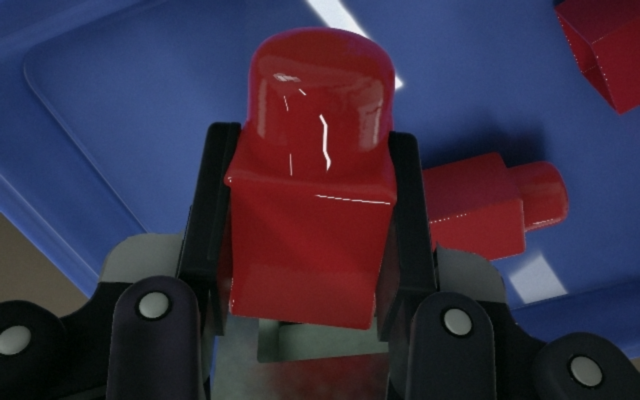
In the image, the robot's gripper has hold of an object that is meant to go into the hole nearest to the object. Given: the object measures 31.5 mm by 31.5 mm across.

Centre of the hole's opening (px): (325, 300)
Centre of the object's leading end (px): (307, 271)
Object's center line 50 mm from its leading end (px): (322, 82)
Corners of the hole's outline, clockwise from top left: (263, 259), (382, 247), (400, 350), (256, 363)
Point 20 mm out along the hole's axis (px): (317, 245)
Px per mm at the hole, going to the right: 3.9
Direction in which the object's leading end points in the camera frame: [-0.07, 0.78, 0.63]
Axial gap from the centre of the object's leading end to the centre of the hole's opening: 11 mm
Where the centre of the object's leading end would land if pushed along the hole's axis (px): (312, 301)
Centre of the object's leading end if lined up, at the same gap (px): (320, 270)
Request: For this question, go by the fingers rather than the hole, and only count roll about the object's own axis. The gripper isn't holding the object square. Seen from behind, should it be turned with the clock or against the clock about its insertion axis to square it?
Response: It should be turned against the clock.
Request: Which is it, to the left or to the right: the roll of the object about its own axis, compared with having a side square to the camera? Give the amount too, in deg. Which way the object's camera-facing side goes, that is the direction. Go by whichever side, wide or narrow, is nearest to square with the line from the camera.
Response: Left, 2 degrees
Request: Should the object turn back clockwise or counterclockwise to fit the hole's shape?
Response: counterclockwise
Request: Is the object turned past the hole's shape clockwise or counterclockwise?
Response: clockwise
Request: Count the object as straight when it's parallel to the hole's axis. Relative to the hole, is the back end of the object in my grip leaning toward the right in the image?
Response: Yes
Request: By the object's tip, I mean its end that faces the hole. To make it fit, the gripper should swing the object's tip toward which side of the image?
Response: Right
